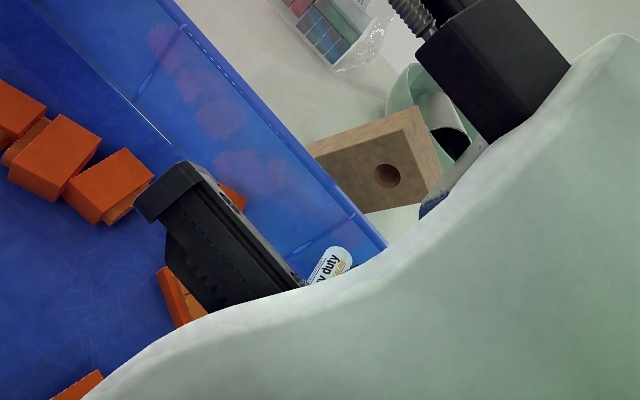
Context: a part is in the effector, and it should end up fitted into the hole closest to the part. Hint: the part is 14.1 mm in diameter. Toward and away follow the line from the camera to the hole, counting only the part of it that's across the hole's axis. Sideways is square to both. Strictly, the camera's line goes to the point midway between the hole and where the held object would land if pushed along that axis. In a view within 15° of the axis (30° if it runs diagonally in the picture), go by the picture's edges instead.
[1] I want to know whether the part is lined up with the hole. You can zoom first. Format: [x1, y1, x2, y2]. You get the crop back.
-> [260, 110, 450, 300]
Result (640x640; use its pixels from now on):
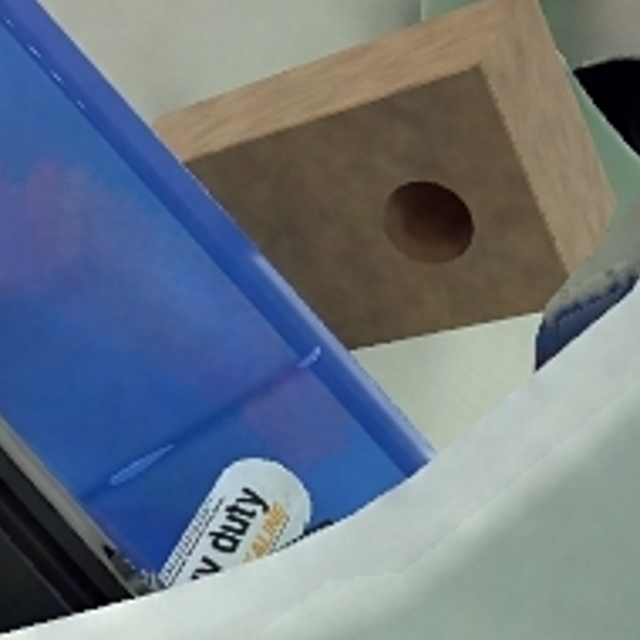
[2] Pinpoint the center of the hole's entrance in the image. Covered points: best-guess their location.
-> [427, 223]
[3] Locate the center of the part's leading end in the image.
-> [265, 497]
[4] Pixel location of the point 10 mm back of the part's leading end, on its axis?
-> [241, 539]
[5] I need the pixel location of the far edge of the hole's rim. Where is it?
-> [407, 257]
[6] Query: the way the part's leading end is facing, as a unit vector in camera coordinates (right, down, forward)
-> [0.37, -0.47, 0.80]
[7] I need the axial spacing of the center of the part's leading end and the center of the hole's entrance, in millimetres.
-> 70 mm
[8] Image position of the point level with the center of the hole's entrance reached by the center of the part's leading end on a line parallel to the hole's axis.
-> [406, 255]
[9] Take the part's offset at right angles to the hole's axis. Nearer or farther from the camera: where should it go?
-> nearer
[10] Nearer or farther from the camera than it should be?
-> farther
